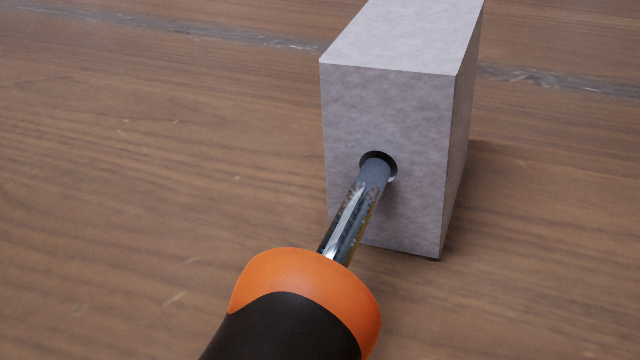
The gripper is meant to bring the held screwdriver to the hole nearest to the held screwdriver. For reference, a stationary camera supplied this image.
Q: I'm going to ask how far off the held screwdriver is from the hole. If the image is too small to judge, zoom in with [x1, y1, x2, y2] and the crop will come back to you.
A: [310, 120, 430, 240]
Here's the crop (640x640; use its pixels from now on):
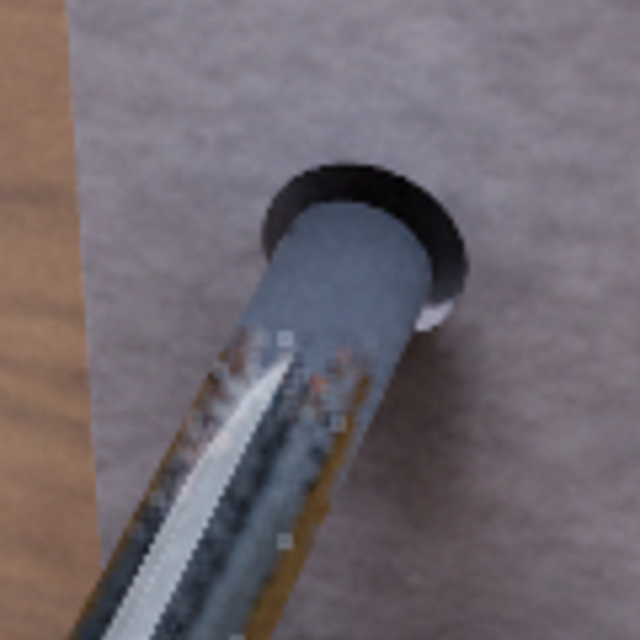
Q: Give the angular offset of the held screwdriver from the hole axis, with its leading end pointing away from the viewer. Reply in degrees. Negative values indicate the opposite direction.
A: -2.7
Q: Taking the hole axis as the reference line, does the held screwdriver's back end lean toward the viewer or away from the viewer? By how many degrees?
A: 2.7 degrees away
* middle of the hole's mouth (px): (363, 252)
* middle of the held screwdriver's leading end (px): (357, 263)
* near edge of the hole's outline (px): (400, 174)
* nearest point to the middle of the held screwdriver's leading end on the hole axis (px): (355, 269)
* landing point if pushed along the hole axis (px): (365, 246)
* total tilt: 2.7 degrees
